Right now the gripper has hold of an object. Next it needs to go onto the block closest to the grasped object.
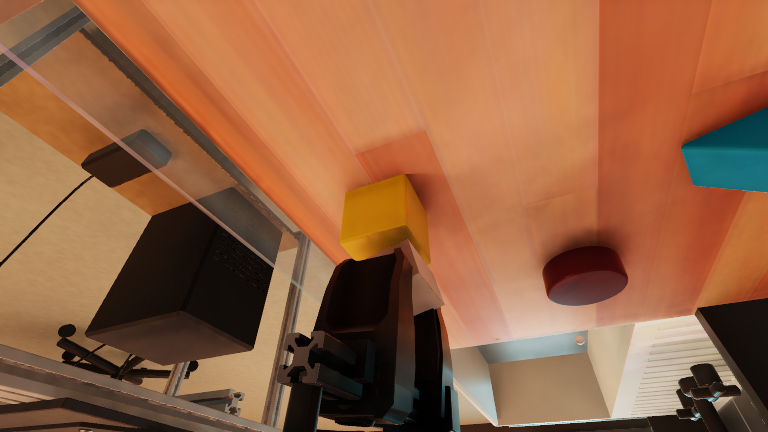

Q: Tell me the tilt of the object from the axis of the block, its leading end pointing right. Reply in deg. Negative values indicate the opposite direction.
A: -13
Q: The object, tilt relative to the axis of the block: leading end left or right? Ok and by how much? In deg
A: 13° left
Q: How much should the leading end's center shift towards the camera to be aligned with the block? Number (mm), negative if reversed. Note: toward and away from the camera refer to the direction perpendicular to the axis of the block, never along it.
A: -3.1
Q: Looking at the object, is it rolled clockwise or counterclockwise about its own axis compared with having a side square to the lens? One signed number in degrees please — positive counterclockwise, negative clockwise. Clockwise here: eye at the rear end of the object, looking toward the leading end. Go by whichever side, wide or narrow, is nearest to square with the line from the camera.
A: 16
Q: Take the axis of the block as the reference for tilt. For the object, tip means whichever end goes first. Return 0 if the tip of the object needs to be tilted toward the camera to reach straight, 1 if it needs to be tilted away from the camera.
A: 0
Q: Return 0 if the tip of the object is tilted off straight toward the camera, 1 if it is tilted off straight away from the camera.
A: 1
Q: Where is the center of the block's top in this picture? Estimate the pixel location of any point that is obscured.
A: (386, 254)
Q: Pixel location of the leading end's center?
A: (387, 273)
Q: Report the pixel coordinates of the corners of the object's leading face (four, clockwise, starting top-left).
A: (336, 272), (407, 238), (433, 273), (371, 301)
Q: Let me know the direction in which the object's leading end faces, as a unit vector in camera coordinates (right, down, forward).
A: [-0.22, -0.72, 0.66]
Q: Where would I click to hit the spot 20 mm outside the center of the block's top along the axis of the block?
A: (386, 298)
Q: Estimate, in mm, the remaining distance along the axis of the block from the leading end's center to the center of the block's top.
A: 10.7 mm
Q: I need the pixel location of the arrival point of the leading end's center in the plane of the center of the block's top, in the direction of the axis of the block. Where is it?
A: (388, 250)
